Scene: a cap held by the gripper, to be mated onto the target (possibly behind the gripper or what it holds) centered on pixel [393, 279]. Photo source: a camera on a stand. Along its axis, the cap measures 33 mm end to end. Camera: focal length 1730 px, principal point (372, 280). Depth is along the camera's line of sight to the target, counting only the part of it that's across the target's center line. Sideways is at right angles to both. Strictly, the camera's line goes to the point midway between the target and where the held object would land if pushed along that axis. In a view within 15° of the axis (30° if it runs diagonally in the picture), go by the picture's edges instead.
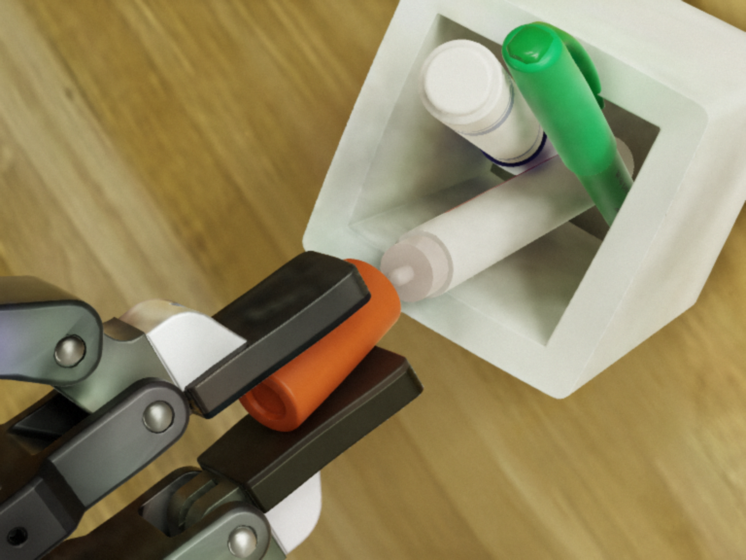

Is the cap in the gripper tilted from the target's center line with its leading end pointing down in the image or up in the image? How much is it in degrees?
18° up

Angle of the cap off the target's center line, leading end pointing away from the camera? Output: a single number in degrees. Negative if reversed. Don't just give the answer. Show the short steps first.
Leading end at (366, 292)
30 mm back along its center line: (274, 391)
If it were straight, that would be at (292, 326)
The difference has a component of 53.8 px farther from the camera
At about 4.88 px/mm, that's 53.8 / 4.88 = 11.0 mm
Its tail end leans asin(11.0 / 30) = 22° that way, so its leading end points closer to the camera
Final answer: -22

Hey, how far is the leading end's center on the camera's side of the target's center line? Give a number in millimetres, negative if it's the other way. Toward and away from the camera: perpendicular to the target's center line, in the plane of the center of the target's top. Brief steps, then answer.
Leading end at (366, 292), target at (393, 279)
Gap along the axis ≈ 12.3 mm
Pushed straight on, it lands at (393, 279)
Its miss has a component of 1.1 px farther from the camera
Scale that way ≈ 4.58 px/mm
Offset = 1.1 / 4.58 = 0.2 mm
Final answer: -0.2
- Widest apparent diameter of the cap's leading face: 84 px
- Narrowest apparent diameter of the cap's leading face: 51 px
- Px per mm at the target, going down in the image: 5.1
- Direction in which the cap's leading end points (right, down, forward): [0.54, -0.58, 0.61]
